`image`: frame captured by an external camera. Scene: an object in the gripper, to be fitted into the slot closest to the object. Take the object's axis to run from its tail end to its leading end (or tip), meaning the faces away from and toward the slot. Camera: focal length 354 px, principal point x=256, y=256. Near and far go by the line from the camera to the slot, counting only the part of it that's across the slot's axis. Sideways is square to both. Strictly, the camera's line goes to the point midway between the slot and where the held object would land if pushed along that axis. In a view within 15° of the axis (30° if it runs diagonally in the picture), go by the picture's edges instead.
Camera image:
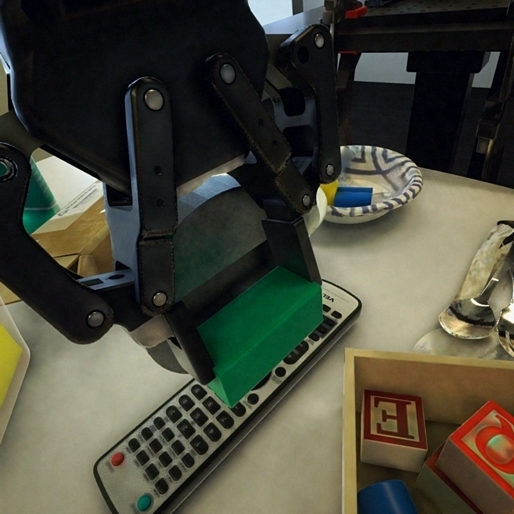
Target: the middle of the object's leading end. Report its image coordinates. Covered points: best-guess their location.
x=238, y=315
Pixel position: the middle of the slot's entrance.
x=235, y=285
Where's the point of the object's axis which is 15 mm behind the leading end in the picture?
x=260, y=331
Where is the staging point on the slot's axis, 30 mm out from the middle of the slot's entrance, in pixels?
x=277, y=313
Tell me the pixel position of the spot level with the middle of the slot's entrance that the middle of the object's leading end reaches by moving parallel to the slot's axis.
x=216, y=299
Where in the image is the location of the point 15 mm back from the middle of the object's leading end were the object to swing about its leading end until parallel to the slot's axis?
x=260, y=332
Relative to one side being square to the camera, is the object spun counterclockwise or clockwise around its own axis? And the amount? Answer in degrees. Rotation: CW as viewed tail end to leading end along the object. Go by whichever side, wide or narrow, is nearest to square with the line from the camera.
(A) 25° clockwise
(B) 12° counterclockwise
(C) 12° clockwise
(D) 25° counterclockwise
A
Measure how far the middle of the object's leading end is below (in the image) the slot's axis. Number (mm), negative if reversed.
11.2
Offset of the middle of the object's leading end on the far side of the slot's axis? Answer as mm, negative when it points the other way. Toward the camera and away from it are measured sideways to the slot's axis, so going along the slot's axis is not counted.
-6.1
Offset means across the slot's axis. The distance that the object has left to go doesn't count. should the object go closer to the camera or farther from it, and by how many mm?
farther from the camera, 6.1 mm
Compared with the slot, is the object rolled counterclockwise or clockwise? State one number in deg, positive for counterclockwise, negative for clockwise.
1
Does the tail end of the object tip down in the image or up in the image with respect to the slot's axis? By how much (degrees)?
0°
